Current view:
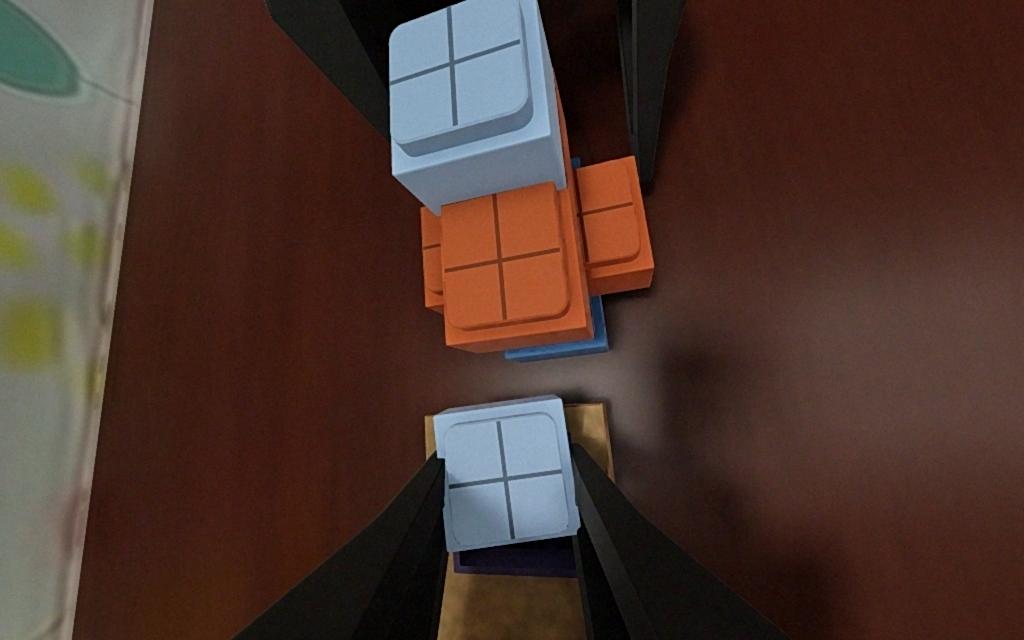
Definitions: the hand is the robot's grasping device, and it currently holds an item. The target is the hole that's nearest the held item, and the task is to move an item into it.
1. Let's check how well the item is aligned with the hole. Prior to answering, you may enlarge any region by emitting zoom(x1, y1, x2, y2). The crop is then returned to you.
zoom(320, 200, 760, 640)
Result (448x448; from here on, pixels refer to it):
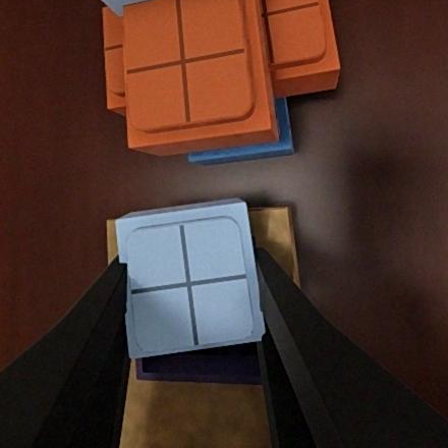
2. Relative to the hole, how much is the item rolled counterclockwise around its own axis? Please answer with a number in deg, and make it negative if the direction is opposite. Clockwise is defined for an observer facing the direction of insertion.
2.7
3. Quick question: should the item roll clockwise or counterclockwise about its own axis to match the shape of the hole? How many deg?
Clockwise, 2.7°
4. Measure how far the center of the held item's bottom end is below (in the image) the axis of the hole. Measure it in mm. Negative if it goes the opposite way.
-14.0
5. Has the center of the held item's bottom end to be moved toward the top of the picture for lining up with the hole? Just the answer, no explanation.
No
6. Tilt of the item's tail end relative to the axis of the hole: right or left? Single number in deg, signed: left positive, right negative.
-15.6
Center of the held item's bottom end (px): (190, 261)
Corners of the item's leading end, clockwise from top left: (128, 212), (238, 197), (255, 312), (141, 328)
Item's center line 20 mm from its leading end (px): (189, 279)
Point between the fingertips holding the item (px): (193, 266)
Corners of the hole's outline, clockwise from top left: (136, 249), (248, 243), (262, 376), (142, 372)
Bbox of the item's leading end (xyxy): [128, 197, 255, 328]
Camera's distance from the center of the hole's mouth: 12.7 cm
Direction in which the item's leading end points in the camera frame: [0.01, 0.14, 0.99]
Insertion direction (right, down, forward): [0.27, 0.17, 0.95]
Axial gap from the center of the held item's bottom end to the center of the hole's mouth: 6.5 mm
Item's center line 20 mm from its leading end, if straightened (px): (166, 275)
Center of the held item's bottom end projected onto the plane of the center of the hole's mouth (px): (196, 258)
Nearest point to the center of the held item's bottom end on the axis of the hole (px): (188, 314)
